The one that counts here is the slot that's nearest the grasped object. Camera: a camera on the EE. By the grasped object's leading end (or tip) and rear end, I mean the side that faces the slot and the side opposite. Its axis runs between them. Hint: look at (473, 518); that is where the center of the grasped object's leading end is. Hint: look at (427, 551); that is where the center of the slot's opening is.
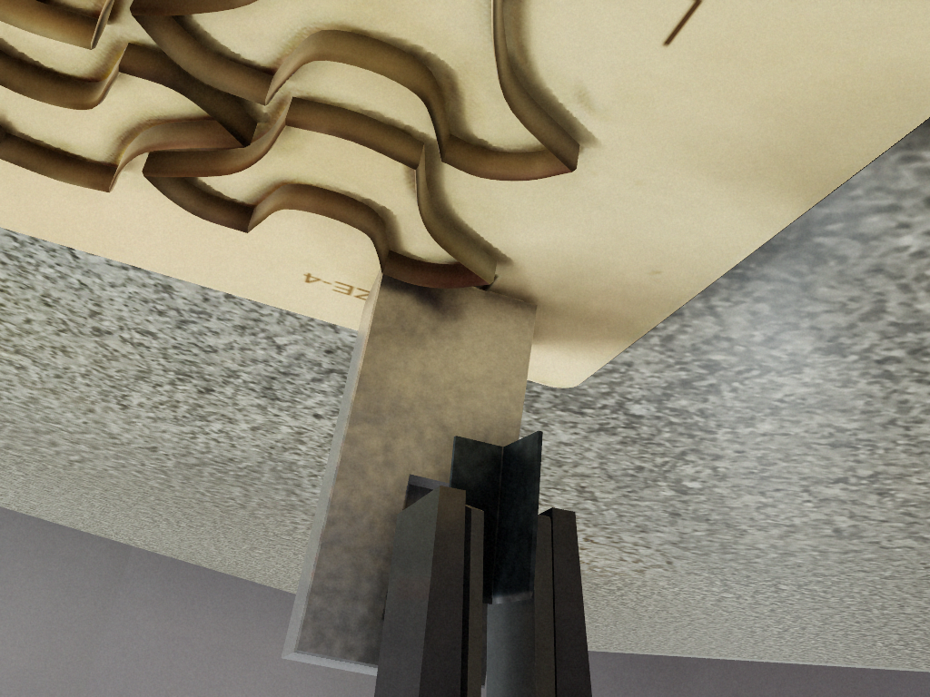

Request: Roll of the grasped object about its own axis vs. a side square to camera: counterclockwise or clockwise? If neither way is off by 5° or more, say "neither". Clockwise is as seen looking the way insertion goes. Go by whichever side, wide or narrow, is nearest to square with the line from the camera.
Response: Clockwise

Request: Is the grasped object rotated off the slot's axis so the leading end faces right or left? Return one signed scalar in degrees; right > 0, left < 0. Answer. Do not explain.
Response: -9

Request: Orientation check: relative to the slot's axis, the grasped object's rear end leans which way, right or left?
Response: Right

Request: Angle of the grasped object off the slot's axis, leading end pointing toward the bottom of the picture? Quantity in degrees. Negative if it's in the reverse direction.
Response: -1

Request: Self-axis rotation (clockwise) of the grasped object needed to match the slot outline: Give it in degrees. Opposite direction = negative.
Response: +4

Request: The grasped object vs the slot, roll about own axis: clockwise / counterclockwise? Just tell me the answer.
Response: Counterclockwise

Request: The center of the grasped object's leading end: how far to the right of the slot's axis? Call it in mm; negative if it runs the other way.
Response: -1.6

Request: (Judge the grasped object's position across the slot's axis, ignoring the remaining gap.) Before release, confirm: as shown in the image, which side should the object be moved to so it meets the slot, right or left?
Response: Right
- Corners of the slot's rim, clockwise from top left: (409, 473), (470, 488), (447, 633), (381, 619)
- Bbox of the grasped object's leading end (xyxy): [438, 436, 505, 605]
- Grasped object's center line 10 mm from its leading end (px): (504, 508)
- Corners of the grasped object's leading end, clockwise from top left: (453, 436), (505, 448), (493, 605), (438, 596)
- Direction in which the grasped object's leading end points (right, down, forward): [-0.44, 0.32, 0.84]
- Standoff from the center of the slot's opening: 34.9 mm
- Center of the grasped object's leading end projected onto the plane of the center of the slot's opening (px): (419, 553)
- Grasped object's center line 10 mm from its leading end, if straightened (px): (493, 505)
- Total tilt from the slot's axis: 10°
